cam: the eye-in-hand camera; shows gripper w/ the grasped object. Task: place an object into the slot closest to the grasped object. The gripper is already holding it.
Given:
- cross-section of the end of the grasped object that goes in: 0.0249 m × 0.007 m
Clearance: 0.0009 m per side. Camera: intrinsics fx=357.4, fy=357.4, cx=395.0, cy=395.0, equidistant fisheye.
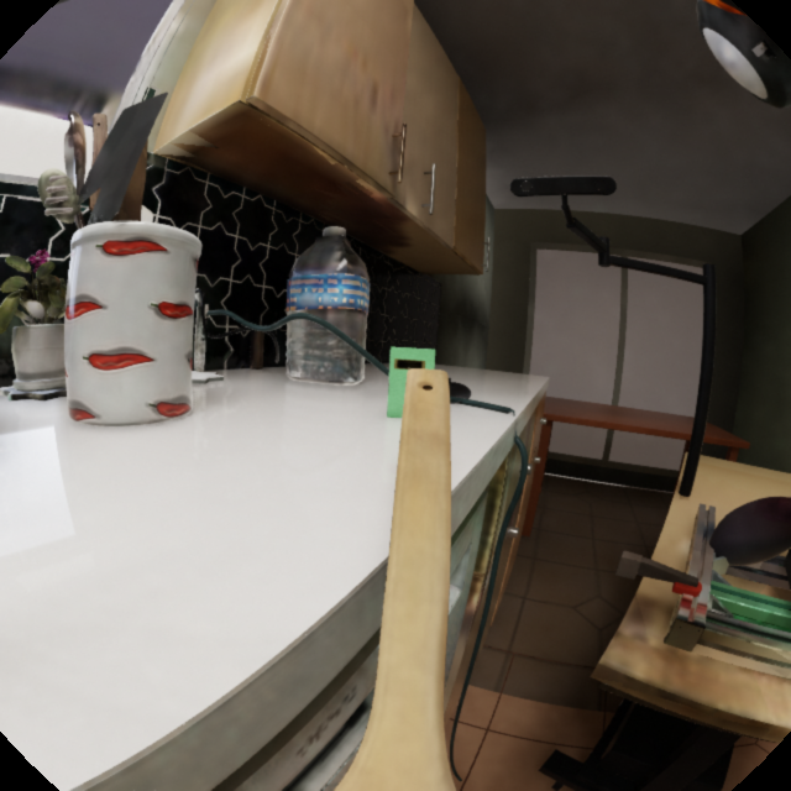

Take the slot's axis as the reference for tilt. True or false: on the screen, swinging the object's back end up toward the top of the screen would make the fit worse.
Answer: False
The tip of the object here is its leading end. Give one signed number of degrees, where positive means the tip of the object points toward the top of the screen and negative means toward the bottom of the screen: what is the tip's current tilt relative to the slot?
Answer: 25
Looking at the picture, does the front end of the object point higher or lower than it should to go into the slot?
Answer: higher
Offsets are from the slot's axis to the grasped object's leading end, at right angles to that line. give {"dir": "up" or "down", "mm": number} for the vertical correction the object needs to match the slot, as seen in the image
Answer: {"dir": "down", "mm": 3.6}
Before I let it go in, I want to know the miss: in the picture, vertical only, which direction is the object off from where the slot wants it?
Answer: Up
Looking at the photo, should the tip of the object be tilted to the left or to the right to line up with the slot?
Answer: To the left.
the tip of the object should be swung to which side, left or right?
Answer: left
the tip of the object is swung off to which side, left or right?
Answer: right
